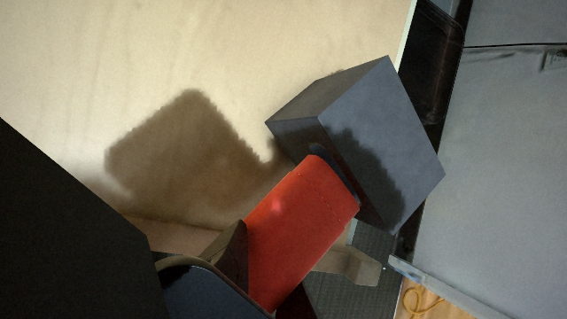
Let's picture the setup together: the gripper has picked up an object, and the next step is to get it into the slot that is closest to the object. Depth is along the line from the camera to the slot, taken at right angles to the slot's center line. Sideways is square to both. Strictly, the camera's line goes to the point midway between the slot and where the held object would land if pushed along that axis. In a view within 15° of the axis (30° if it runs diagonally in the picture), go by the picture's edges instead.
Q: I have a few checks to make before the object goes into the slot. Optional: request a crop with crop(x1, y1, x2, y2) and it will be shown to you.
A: crop(170, 60, 420, 310)
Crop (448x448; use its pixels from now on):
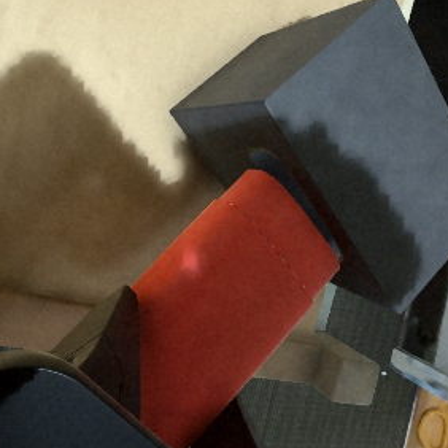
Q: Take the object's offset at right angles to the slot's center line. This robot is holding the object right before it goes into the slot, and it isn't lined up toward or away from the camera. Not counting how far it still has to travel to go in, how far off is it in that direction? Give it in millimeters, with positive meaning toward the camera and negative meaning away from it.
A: +6.1 mm
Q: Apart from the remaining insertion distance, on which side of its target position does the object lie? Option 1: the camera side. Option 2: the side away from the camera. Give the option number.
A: 1
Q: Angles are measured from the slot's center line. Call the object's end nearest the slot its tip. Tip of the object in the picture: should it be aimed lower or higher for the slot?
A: lower
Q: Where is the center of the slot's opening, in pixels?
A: (295, 205)
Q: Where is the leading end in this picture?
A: (294, 219)
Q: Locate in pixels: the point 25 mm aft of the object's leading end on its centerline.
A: (238, 281)
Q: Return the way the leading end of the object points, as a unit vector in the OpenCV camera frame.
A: [0.69, -0.68, 0.26]
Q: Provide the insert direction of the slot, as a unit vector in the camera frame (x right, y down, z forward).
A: [0.72, -0.64, 0.26]
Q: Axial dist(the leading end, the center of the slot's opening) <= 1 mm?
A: No
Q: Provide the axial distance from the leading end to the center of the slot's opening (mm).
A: 5.4
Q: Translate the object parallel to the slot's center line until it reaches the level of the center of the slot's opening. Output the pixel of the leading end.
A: (307, 207)
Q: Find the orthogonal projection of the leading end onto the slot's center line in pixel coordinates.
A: (283, 217)
